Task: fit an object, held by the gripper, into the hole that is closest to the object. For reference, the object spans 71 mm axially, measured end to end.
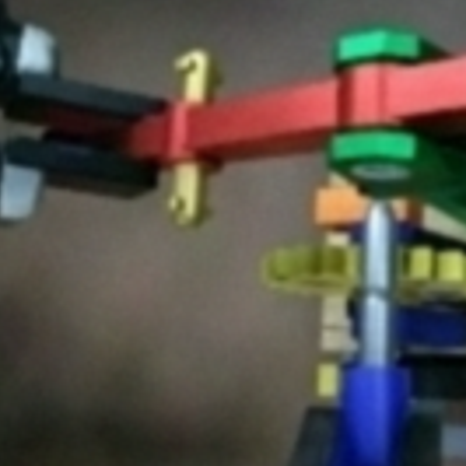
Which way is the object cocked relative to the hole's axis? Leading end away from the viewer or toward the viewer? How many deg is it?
5° away

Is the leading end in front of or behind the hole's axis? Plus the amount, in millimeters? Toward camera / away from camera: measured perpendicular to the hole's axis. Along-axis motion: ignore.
Can't tell exactly from this view: somewhere between 16.0 mm in front and 3.0 mm in front. A closer look or another angle would help.

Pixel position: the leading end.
(380, 204)

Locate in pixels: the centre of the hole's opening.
(381, 171)

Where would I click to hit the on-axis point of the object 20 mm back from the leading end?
(378, 308)

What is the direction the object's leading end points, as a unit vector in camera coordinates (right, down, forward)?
[0.02, -0.94, 0.35]

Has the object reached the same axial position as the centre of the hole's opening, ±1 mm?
No

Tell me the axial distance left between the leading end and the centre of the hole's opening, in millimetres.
8.3

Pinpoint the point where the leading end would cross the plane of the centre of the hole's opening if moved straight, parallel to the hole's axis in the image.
(382, 161)

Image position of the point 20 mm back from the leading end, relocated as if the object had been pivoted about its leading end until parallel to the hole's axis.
(376, 309)
